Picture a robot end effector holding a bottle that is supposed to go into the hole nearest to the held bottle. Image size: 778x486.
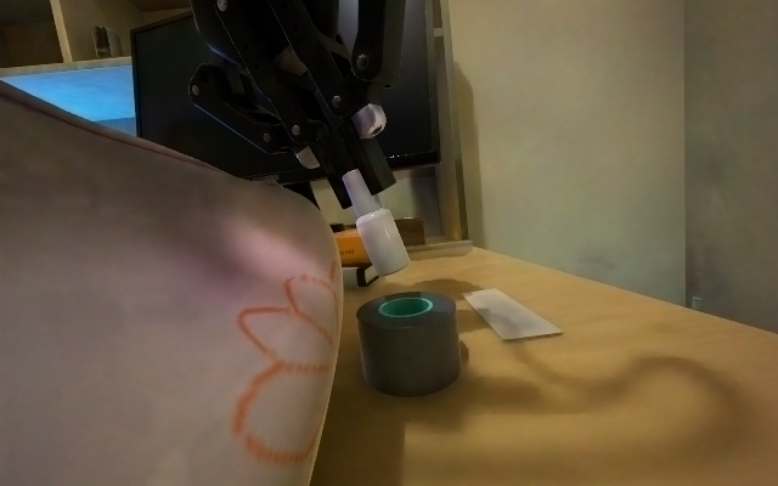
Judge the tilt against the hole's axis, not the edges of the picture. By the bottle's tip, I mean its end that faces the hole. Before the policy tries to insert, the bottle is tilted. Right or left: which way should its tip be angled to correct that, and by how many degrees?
Left, 16 degrees
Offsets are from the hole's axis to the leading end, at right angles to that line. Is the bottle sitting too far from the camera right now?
Yes
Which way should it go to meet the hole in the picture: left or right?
Right
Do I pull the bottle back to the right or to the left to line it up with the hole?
right
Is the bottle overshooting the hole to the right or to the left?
left
